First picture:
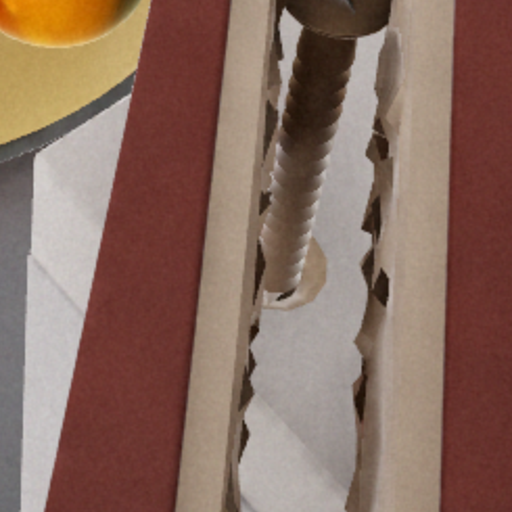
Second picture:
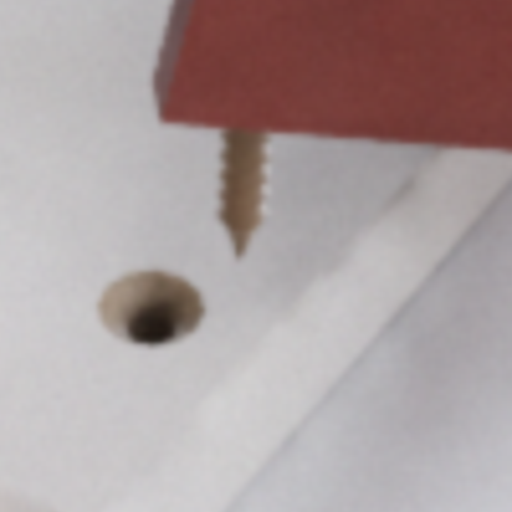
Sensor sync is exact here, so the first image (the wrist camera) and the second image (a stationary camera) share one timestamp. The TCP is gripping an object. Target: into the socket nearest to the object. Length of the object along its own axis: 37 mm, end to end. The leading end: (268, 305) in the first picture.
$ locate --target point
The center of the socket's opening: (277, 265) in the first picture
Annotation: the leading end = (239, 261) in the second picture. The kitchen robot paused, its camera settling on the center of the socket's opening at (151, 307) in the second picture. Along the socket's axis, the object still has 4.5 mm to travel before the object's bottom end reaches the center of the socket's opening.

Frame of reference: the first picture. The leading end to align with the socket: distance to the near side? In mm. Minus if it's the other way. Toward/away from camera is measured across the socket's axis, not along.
-6.2
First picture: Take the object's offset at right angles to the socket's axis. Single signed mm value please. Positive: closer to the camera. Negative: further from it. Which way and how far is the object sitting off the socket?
6.2
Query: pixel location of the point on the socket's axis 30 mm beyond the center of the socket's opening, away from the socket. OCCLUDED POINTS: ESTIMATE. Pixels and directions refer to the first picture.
(332, 20)
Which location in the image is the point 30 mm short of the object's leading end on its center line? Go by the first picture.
(325, 52)
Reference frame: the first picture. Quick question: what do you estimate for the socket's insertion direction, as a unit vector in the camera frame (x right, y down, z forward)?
[-0.11, 0.69, 0.71]
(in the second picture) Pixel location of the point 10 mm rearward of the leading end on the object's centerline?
(244, 155)
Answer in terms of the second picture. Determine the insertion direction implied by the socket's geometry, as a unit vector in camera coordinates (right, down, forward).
[-0.01, 0.68, 0.73]
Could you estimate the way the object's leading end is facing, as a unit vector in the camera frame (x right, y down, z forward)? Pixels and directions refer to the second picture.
[-0.01, 0.68, 0.73]
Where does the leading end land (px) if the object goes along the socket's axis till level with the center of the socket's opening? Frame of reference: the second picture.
(237, 306)
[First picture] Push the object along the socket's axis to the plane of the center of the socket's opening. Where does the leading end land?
(261, 336)
